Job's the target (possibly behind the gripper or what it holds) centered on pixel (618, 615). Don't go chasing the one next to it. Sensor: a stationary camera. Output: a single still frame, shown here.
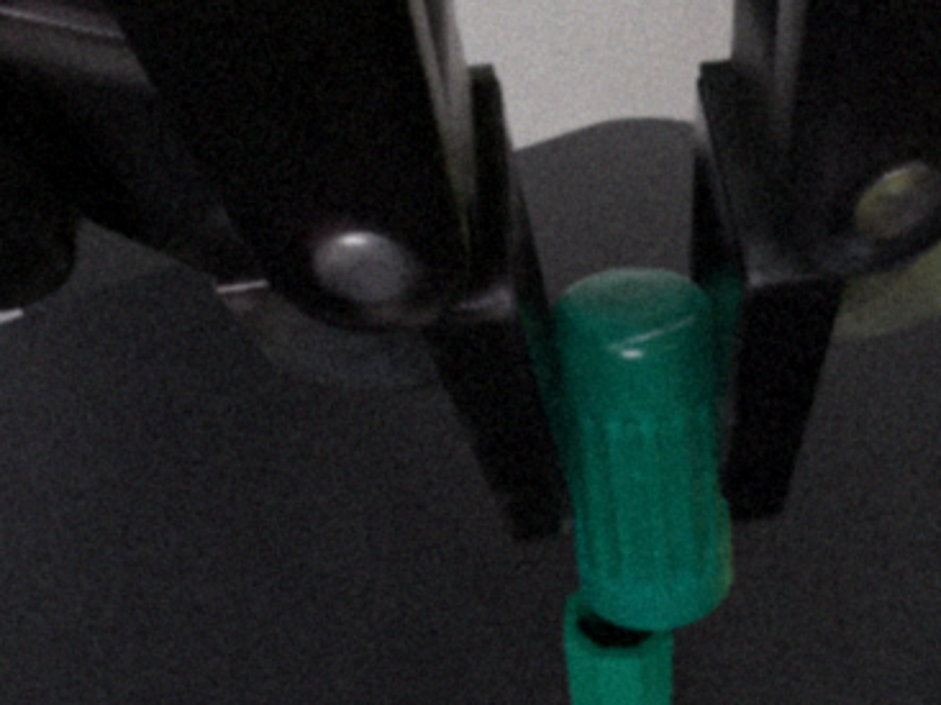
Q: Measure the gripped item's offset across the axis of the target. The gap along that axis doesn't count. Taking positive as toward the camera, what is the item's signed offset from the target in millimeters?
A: -2.9 mm
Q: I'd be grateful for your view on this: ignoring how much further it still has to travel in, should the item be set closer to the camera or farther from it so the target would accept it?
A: closer
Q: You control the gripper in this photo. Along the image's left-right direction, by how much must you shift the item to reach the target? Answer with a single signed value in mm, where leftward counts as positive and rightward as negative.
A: +4.5 mm
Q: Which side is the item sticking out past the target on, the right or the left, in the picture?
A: right
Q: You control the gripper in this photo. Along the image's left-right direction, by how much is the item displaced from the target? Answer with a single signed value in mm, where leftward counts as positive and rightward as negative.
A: -4.5 mm
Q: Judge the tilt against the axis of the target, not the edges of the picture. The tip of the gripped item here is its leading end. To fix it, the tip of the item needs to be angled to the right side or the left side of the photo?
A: It needs to be angled to the left side.
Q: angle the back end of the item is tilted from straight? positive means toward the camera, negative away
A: -3.7°
